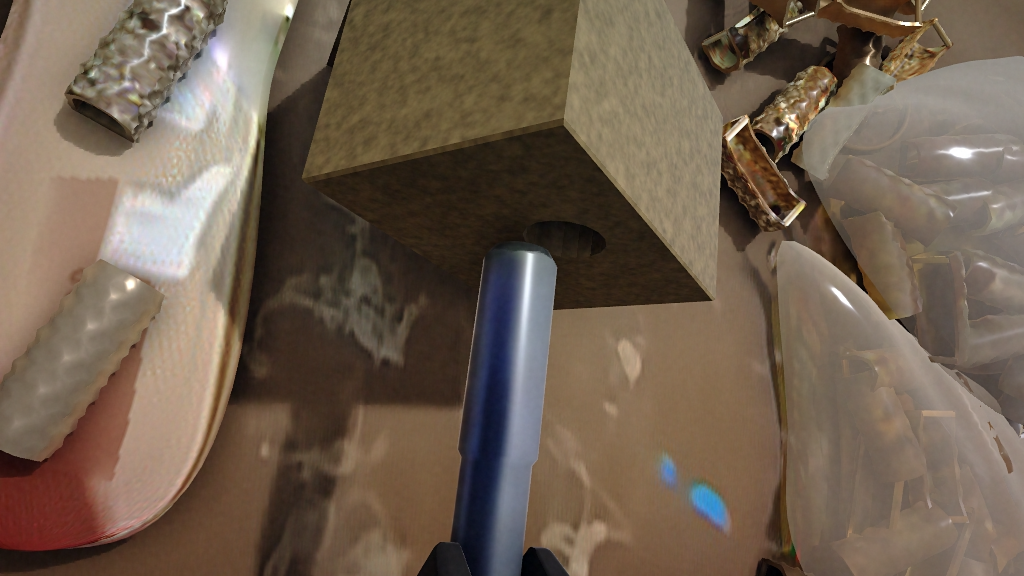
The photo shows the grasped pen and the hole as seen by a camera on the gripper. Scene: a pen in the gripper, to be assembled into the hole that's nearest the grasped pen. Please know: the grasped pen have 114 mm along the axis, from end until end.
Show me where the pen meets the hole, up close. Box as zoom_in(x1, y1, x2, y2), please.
zoom_in(270, 120, 720, 570)
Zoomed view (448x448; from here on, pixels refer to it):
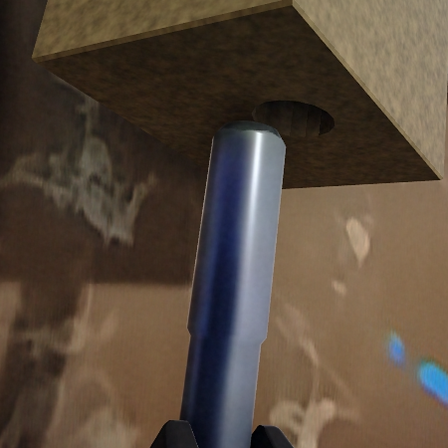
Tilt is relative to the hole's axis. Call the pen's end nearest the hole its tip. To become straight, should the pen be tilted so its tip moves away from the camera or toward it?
It should be tilted so its tip moves away from the camera.
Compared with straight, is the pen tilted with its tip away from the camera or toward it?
It's tilted with its tip toward the camera.
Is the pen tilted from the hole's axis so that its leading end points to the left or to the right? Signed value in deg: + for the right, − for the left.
-1
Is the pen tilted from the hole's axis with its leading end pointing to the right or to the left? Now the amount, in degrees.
Left, 1°
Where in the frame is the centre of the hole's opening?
(293,119)
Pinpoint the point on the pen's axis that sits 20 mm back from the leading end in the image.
(237,244)
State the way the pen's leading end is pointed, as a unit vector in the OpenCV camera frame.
[0.12, -0.96, 0.23]
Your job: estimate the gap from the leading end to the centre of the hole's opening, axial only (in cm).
0.3 cm
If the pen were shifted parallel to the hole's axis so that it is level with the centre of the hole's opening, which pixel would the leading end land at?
(253,113)
